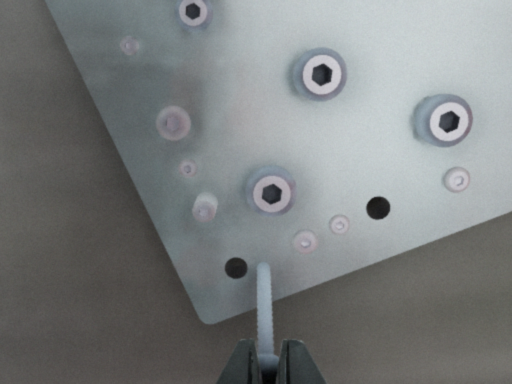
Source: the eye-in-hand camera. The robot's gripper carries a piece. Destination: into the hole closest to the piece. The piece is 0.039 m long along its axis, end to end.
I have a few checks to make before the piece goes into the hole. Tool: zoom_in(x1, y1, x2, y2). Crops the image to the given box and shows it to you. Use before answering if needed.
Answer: zoom_in(210, 230, 330, 350)
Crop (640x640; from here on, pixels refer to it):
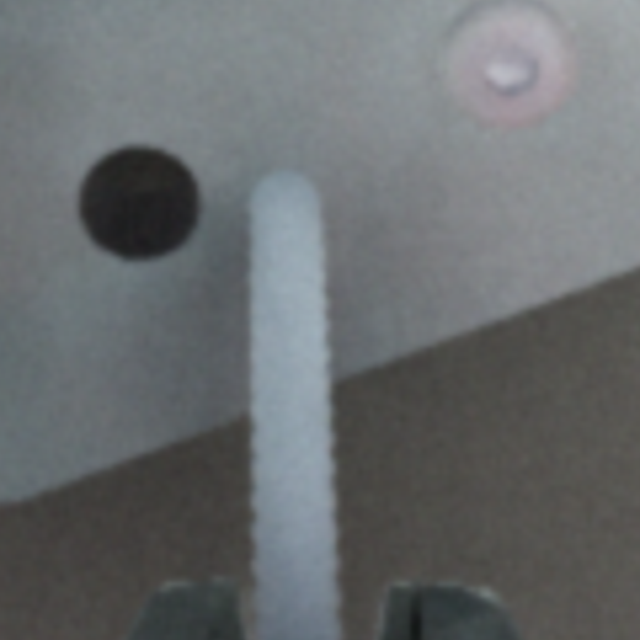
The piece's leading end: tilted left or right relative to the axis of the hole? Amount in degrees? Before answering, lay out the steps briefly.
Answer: Leading end at (285, 195)
20 mm back along its center line: (293, 472)
If it were straight, that would be at (298, 376)
The difference has a component of 4.9 px left
At about 24.13 px/mm, that's 4.9 / 24.13 = 0.2 mm
Its tail end leans asin(0.2 / 20) = 1° that way, so its leading end points right
Final answer: 1° right
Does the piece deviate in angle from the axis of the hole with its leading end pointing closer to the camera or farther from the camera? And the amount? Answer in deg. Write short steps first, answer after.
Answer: If it were straight, the piece would be seen about 22° from end-on
It's seen about 35° from end-on
Its tail end leans 35 - 22 = 13° farther from the camera, so its leading end points closer to the camera
Final answer: 13° closer
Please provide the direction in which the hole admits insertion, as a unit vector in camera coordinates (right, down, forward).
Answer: [-0.01, -0.23, 0.97]
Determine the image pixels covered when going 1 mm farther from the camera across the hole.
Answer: 19.2
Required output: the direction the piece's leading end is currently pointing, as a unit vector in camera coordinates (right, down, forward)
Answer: [0.00, -0.44, 0.90]
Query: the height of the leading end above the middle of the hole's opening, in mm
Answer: 1.2
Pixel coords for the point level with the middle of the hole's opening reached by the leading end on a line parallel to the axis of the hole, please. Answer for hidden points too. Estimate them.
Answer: (284, 186)
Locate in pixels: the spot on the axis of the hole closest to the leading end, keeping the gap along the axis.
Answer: (139, 213)
